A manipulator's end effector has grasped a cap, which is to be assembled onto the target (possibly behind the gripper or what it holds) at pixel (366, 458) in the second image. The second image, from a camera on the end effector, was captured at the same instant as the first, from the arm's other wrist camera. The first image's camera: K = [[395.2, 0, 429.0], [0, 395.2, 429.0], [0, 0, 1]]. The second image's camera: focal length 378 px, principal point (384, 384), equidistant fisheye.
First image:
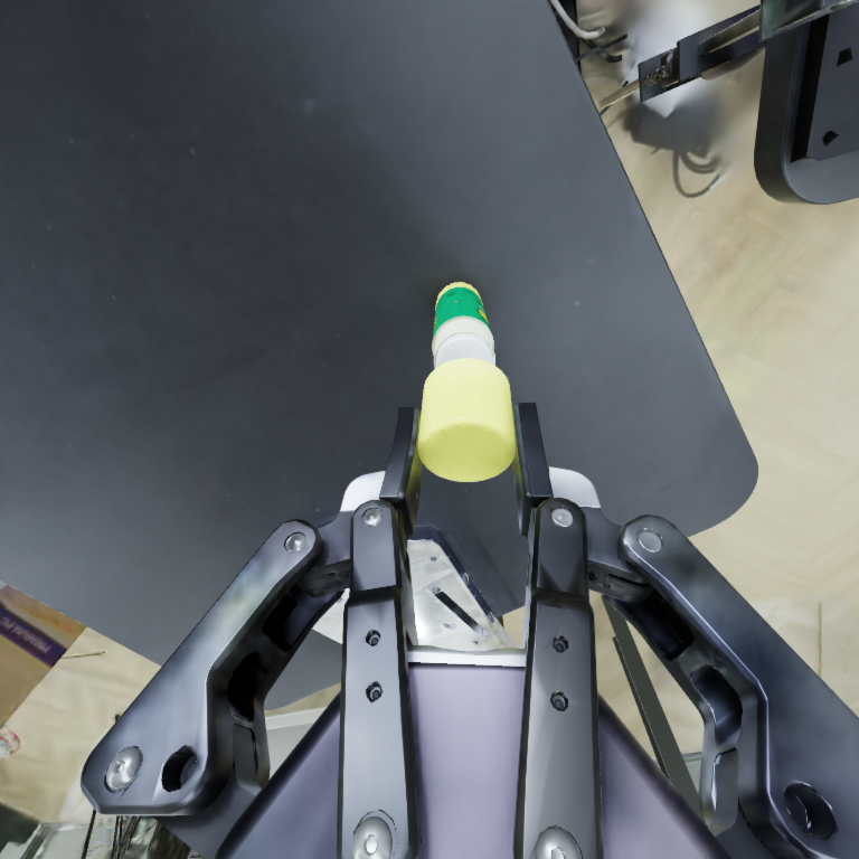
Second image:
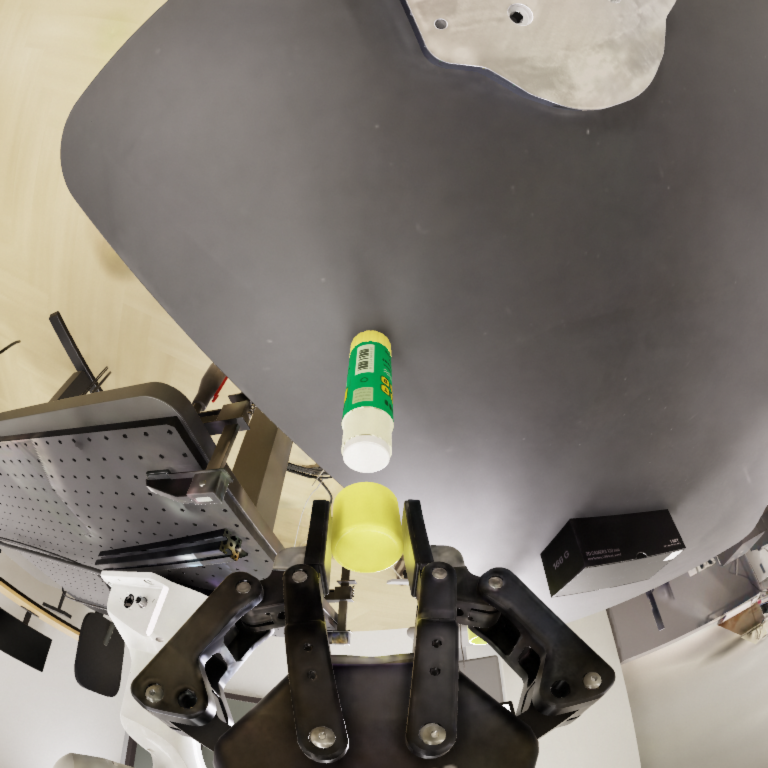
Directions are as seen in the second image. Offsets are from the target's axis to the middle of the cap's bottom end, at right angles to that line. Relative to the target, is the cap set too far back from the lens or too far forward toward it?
Too far back from the lens, 1.5 mm.
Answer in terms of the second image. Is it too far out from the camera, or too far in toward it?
Too far out from the camera, 1.5 mm.
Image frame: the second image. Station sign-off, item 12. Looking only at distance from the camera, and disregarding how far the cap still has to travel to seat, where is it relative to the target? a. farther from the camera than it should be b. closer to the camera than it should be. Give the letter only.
a
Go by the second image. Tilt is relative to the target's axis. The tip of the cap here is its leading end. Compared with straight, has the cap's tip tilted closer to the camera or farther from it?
Farther from the camera.
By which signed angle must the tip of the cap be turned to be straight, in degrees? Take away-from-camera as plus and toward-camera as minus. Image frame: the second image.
-16°
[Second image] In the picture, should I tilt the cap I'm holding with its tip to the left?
No
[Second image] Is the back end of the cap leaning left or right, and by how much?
Right, 3°
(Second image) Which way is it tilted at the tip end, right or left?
left
